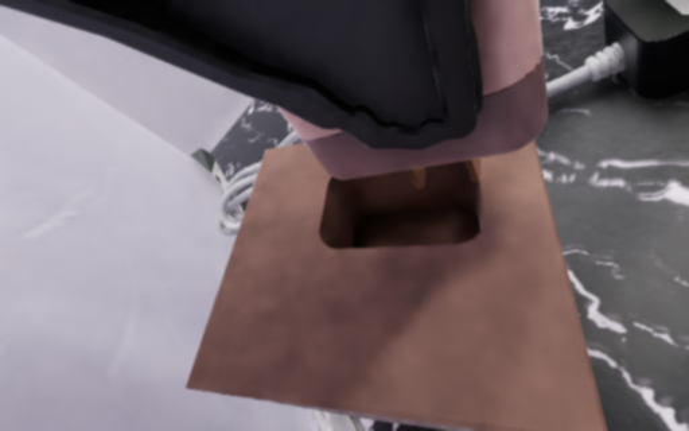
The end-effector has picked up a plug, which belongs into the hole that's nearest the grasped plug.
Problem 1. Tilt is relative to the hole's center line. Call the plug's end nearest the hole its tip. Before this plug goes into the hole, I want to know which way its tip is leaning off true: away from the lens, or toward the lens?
Toward the lens

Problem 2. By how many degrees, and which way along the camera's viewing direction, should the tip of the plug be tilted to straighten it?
7° away from the camera

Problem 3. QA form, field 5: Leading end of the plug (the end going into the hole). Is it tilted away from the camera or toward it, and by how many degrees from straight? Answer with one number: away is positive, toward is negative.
-7°

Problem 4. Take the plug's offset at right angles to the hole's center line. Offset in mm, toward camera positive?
3 mm

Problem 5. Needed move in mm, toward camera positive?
-3 mm

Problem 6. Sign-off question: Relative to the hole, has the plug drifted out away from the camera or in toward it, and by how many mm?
In toward the camera, 3 mm

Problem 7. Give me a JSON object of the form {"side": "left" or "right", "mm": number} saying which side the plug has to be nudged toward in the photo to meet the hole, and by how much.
{"side": "left", "mm": 14}

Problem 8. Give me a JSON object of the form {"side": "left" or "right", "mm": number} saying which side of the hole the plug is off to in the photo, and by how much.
{"side": "right", "mm": 14}

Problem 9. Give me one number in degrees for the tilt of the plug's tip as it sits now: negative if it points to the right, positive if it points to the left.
-9°

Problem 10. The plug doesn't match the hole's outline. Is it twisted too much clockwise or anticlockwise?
clockwise

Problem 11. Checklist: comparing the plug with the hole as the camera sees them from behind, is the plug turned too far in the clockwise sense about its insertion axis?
Yes

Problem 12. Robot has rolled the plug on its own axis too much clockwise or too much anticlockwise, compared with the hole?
clockwise
